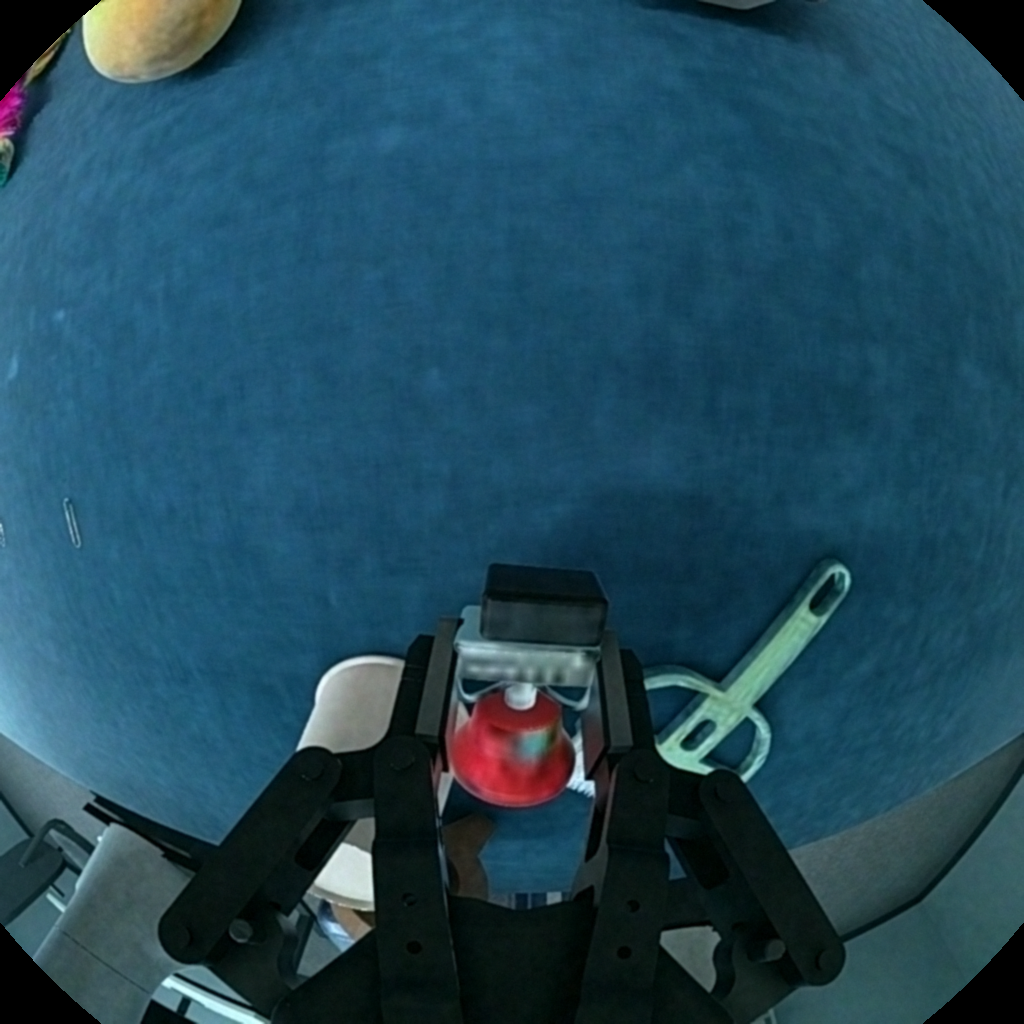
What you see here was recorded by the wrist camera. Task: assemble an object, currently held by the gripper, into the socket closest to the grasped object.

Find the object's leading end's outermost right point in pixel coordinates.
(571, 779)
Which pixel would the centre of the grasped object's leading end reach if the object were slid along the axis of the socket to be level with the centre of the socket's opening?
(433, 881)
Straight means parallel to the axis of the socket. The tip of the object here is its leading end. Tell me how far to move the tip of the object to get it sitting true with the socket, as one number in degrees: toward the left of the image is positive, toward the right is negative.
16°
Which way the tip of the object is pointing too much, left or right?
It points too much to the right.
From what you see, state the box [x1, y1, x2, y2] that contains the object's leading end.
[450, 725, 572, 808]
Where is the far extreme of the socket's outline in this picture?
(435, 847)
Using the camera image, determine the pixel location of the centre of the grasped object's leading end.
(511, 763)
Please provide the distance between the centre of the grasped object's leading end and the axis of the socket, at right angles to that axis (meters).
0.0082 m
